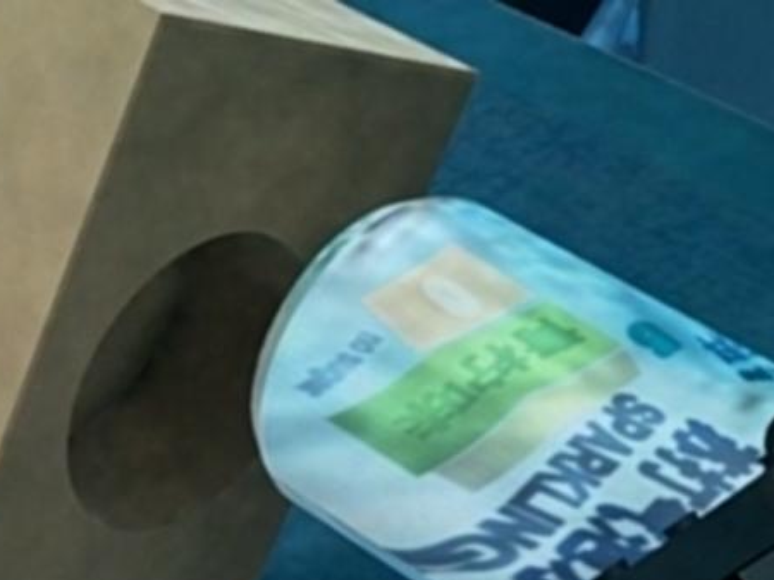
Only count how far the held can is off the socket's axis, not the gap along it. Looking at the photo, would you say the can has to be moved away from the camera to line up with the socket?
No
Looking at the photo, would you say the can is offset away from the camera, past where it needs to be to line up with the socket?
Yes
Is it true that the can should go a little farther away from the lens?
No
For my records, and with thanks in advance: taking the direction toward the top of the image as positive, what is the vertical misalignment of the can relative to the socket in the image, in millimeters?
+20.6 mm
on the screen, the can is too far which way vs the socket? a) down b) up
b
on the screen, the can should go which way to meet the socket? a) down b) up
a
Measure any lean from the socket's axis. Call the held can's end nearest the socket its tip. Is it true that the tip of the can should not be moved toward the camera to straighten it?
Yes
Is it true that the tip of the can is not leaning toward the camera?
No
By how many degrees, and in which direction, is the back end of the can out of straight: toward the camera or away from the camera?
2°, away from the camera
